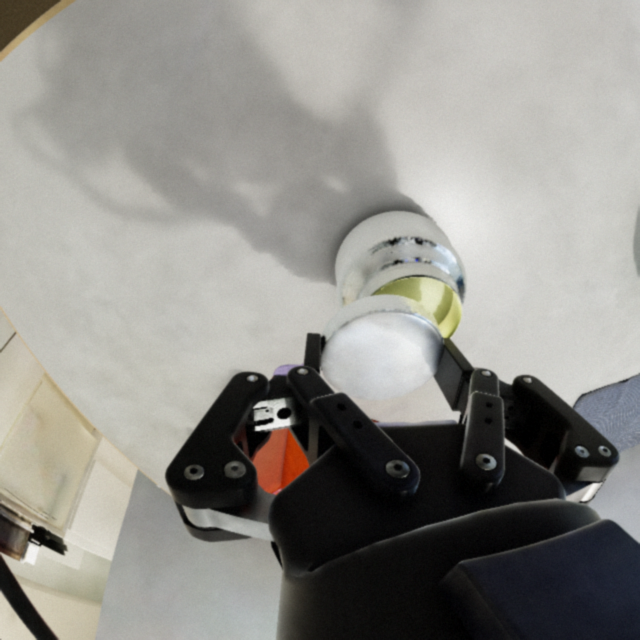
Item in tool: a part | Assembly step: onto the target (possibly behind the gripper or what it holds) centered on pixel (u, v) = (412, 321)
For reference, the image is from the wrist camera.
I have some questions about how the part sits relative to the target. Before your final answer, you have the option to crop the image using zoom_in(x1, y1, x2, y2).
zoom_in(210, 220, 540, 550)
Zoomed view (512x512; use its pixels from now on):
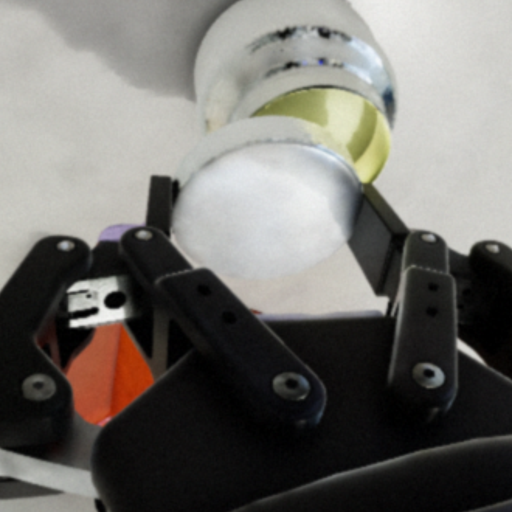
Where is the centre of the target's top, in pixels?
(313, 157)
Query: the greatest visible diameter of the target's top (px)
164
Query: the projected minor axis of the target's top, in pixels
125
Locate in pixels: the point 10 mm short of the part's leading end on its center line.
(268, 214)
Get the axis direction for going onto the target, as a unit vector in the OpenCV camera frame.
[0.03, -0.63, 0.78]
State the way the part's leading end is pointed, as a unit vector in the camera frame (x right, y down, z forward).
[0.02, -0.61, 0.79]
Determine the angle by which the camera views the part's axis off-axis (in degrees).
42.9
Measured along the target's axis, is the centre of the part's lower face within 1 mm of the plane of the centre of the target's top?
no
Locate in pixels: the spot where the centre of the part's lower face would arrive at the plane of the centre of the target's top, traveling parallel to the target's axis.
(261, 175)
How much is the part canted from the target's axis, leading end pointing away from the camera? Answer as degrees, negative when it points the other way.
1.2
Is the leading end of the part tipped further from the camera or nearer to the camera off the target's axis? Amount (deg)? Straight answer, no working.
1.2° further
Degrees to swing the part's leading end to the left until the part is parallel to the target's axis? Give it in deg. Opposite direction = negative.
-1.2
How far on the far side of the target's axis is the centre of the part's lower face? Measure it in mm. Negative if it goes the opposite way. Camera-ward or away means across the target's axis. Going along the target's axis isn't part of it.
3.0
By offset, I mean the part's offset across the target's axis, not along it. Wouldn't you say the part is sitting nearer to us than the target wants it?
No
